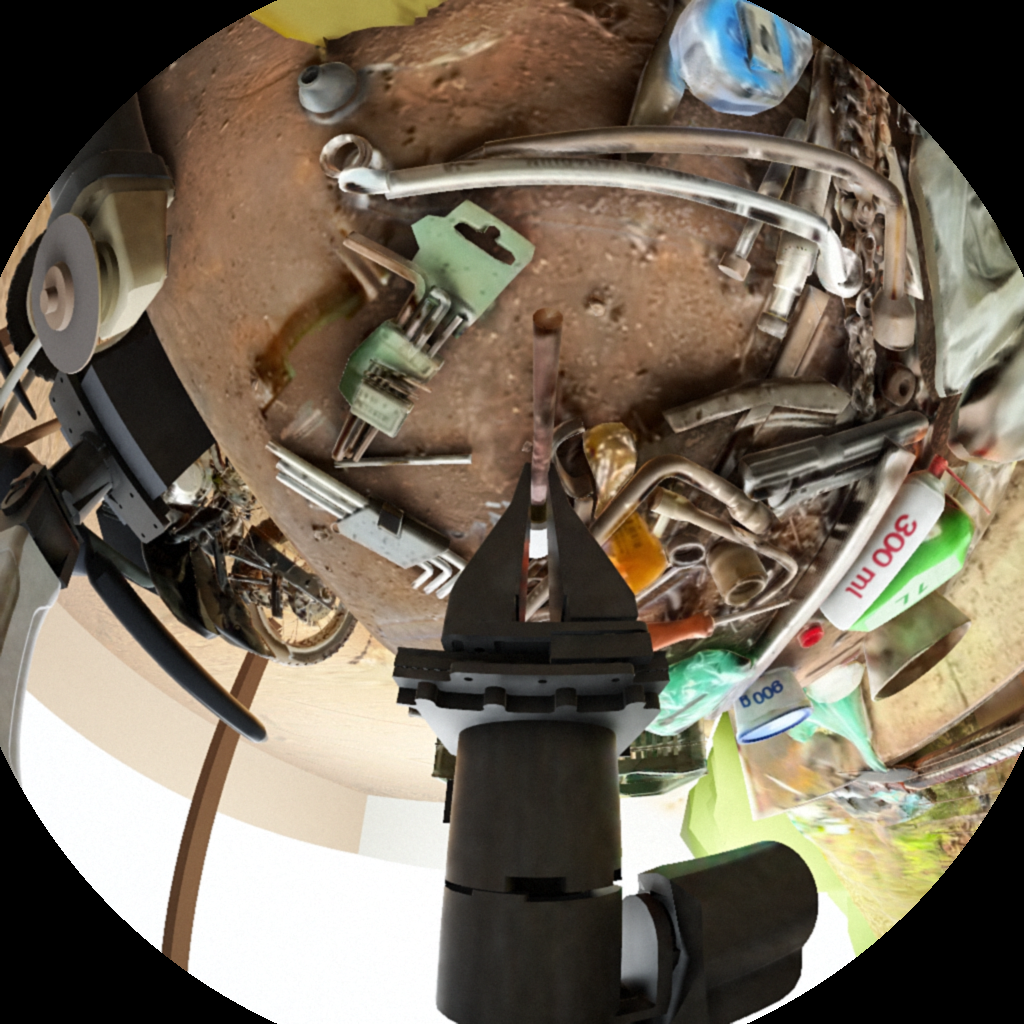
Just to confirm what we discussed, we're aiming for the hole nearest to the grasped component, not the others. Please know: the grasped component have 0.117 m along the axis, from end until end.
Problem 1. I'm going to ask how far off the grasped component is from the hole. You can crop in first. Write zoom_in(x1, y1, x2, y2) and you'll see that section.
zoom_in(490, 430, 590, 530)
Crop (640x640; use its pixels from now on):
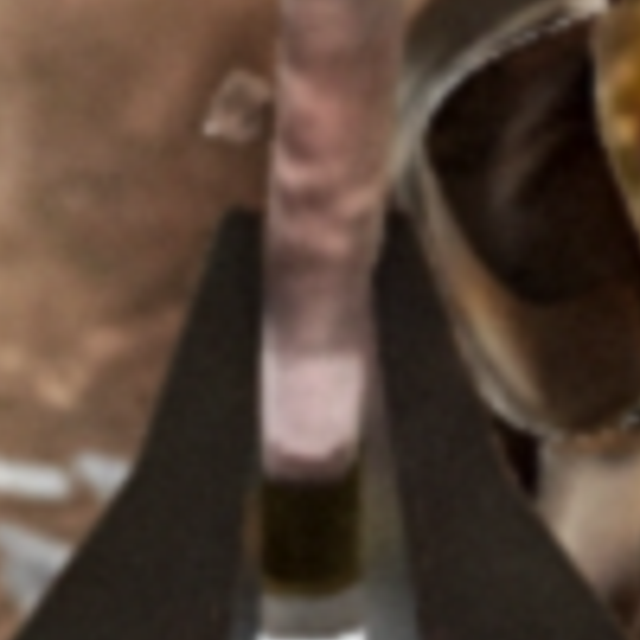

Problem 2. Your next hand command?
Swing the grasped component's back end 4° to the far side, pivoting on its leading end. Move the grasped component 4.7 mm to the near side. Then slide it straight in.

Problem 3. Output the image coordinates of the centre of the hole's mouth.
[301, 509]

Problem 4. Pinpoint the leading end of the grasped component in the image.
[305, 445]

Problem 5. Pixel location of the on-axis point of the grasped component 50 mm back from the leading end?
[325, 134]

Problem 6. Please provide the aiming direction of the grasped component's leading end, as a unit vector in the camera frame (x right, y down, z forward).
[0.04, 0.34, 0.94]

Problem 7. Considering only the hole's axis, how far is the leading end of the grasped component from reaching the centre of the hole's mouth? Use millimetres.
1.6 mm

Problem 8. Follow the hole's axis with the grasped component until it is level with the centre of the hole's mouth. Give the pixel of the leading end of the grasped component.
[305, 454]
